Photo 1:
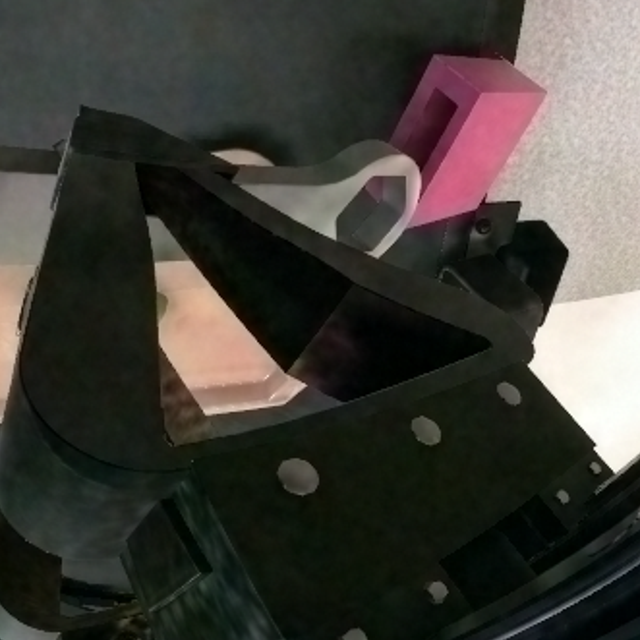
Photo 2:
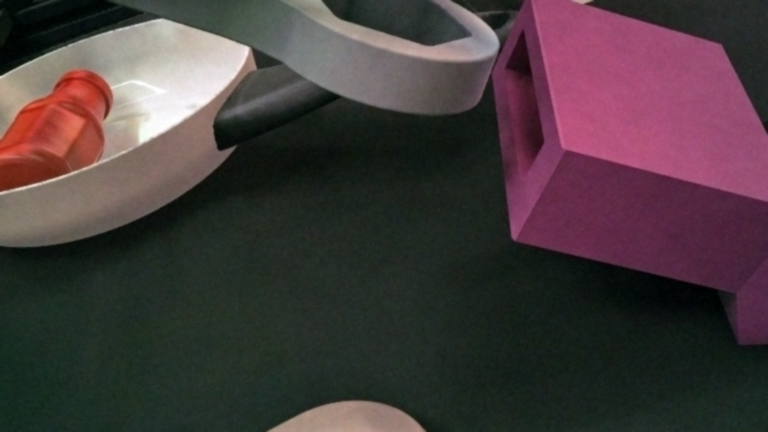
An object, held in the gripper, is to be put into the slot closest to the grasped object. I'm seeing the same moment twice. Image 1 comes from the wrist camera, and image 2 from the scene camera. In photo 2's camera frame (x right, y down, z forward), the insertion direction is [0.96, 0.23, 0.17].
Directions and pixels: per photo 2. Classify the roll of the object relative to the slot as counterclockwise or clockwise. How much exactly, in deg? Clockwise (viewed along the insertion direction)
11° counterclockwise
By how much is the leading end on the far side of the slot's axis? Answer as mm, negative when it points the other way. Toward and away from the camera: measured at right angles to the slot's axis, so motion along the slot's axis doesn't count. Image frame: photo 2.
-16.3
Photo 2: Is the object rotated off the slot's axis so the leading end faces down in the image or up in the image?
Down
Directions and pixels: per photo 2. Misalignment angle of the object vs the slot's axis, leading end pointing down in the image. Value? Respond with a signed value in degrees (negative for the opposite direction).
+2
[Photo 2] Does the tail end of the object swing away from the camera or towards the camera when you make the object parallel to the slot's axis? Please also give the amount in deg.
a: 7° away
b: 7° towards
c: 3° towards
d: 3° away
b
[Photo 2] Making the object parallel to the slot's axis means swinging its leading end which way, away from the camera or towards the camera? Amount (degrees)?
7° away
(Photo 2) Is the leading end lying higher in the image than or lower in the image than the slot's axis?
Higher
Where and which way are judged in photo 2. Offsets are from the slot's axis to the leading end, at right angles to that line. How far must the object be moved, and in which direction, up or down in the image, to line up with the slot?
3.8 mm down
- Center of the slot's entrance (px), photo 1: [419, 146]
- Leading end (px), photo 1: [402, 205]
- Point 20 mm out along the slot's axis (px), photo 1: [375, 151]
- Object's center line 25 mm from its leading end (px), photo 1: [344, 207]
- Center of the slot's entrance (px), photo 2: [522, 101]
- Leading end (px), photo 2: [490, 69]
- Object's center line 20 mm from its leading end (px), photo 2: [374, 33]
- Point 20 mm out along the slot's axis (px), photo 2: [420, 74]
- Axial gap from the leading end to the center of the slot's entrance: 11.7 mm
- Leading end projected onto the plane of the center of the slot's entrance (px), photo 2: [556, 87]
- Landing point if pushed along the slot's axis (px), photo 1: [426, 200]
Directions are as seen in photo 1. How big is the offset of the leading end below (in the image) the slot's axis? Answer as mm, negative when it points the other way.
+16.8
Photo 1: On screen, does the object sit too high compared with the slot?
No
